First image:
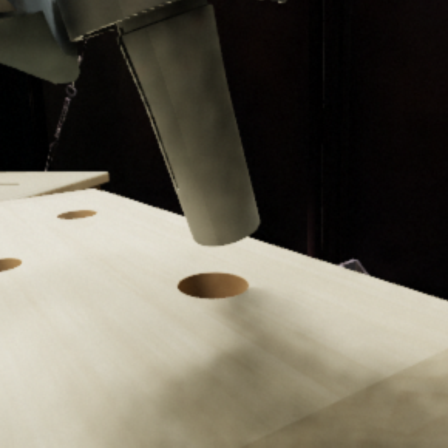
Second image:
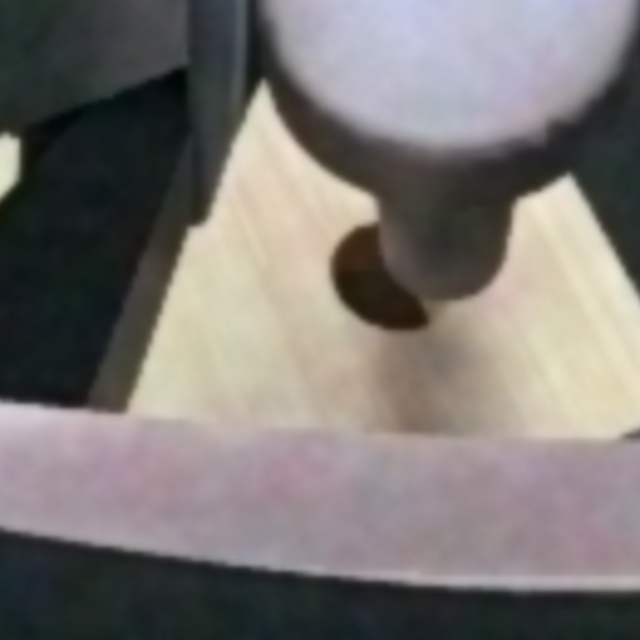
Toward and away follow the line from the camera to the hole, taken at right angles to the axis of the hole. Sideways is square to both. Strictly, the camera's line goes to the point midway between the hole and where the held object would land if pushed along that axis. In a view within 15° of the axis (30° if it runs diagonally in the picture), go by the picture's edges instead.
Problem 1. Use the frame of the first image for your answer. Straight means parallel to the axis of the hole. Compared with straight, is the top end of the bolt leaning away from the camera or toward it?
Toward
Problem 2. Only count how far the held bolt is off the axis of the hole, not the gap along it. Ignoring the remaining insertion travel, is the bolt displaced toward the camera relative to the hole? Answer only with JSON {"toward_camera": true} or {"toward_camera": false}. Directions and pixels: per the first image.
{"toward_camera": true}
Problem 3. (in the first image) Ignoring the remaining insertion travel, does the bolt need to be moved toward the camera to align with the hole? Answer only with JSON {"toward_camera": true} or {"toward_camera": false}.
{"toward_camera": false}
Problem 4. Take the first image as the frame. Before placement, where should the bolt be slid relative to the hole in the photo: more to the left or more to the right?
It should be slid more to the left.
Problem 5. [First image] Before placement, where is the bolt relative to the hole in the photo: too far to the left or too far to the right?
It's too far to the right.
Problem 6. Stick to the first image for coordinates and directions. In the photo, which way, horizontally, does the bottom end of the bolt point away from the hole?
Right
